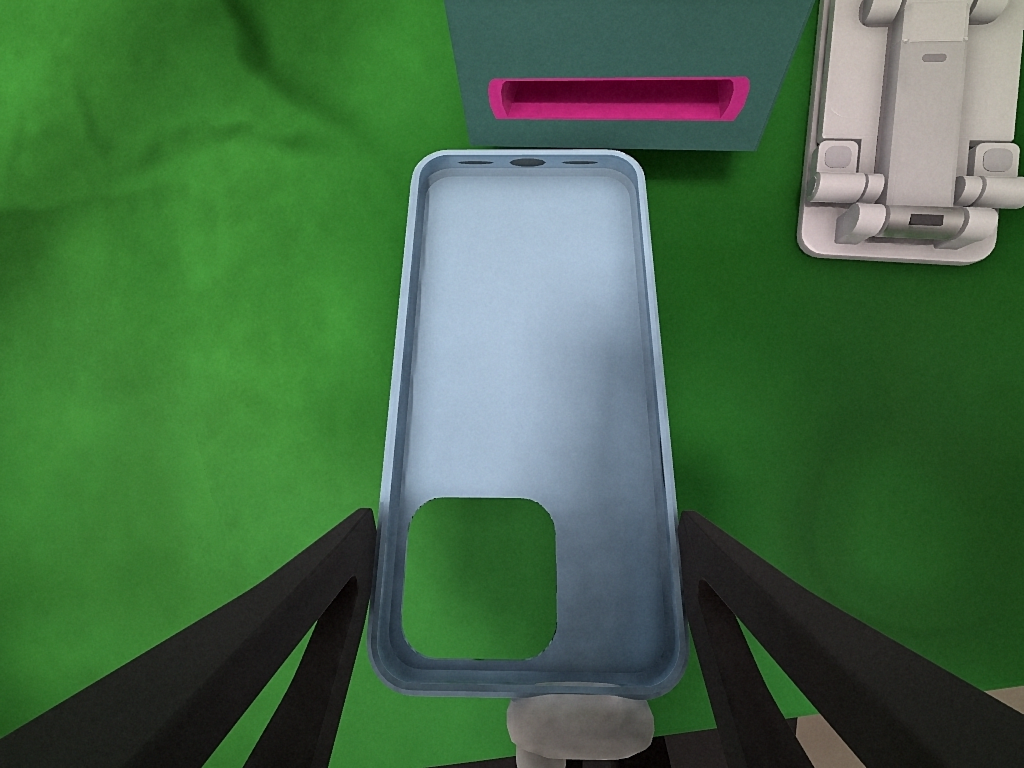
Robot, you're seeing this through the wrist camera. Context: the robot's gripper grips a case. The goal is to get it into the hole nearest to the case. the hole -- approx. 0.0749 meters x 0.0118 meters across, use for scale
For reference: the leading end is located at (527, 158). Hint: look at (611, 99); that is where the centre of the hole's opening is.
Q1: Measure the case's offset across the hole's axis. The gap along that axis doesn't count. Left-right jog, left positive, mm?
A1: -23 mm
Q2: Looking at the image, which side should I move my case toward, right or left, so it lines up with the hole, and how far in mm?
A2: Right, 23 mm
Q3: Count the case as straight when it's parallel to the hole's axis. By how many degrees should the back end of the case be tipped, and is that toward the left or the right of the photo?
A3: 11°, toward the left.
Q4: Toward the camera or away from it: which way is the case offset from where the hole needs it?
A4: Away
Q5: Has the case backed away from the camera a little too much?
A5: Yes
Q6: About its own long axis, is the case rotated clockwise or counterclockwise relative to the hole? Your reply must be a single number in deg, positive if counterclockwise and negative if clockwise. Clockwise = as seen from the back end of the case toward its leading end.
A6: -6
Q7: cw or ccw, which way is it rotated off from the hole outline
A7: cw
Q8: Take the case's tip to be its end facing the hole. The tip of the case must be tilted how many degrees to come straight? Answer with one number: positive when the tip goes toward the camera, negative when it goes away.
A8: -11°
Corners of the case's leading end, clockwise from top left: (432, 146), (622, 145), (616, 169), (437, 169)
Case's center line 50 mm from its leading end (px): (527, 294)
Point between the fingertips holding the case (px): (525, 528)
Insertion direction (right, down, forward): [0.18, -0.85, 0.49]
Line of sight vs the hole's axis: 27°
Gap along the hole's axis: 24 mm
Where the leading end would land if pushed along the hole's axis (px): (538, 117)
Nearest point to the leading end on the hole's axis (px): (605, 142)
